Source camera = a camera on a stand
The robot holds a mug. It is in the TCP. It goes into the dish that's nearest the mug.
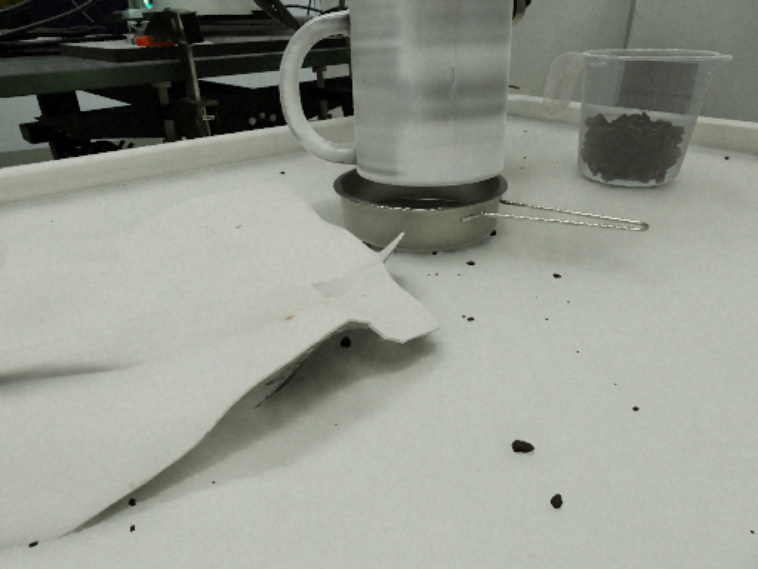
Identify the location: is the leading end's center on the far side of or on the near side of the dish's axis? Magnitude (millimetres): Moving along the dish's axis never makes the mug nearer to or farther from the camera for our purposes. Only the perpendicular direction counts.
Can't tell exactly from this view: somewhere between 6.0 mm to the near side and 7.0 mm to the far side. I'd look again from closer, or from another side.
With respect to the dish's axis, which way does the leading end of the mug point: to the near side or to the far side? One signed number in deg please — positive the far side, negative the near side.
-3
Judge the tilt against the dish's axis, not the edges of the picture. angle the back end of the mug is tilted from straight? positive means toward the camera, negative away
-3°
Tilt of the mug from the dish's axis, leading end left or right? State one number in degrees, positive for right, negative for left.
1
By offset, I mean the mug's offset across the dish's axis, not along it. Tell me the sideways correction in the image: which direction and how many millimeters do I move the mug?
Left, 5.3 mm
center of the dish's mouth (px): [419, 180]
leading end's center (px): [429, 170]
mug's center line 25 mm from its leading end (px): [429, 124]
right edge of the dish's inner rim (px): [500, 180]
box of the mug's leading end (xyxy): [357, 156, 502, 187]
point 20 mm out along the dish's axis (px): [420, 145]
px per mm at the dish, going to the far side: 0.5
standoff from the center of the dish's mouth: 5.7 mm
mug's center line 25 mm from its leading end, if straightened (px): [430, 124]
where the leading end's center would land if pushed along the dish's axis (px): [428, 180]
